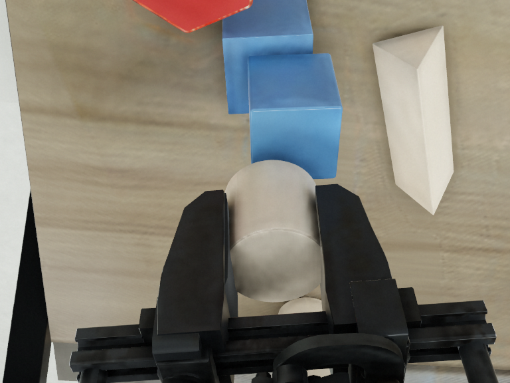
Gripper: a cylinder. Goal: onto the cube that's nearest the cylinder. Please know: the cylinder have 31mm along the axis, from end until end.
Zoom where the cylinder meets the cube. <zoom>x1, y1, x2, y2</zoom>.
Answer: <zoom>120, 70, 380, 330</zoom>
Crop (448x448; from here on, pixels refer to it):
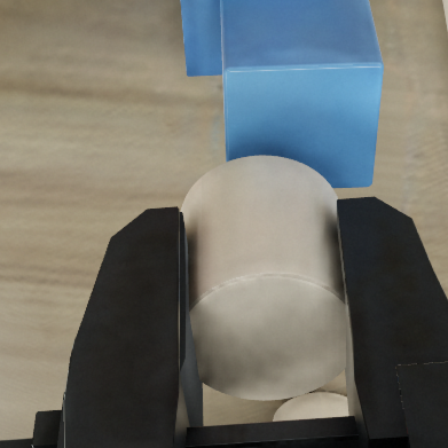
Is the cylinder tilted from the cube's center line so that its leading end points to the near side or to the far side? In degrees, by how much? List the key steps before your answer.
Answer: If it were straight, the cylinder would be seen about 44° from end-on
It's seen about 40° from end-on
Its back end leans 44 - 40 = 4° to the near side, so its leading end points to the far side
Answer: 4° to the far side
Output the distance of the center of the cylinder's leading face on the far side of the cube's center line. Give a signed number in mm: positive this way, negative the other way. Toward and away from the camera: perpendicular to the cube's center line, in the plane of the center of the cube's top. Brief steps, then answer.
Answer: Leading end at (260, 218), cube at (301, 132)
Gap along the axis ≈ 7.1 mm
Pushed straight on, it lands at (258, 191)
Its miss has a component of 54.8 px to the far side
Scale that way ≈ 4.15 px/mm
Offset = 54.8 / 4.15 = 13.2 mm
Answer: 13.2
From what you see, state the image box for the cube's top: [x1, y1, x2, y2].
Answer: [222, 63, 386, 194]
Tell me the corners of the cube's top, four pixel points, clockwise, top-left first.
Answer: (222, 68), (386, 63), (373, 189), (226, 194)
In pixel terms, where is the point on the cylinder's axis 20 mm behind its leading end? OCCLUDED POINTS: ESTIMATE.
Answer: (265, 295)
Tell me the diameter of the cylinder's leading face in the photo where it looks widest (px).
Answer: 161
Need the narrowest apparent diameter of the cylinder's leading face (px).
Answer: 123
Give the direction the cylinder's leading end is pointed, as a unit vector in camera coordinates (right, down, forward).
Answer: [-0.02, -0.63, 0.78]
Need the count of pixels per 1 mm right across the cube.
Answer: 5.7
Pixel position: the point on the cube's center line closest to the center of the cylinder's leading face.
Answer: (305, 158)
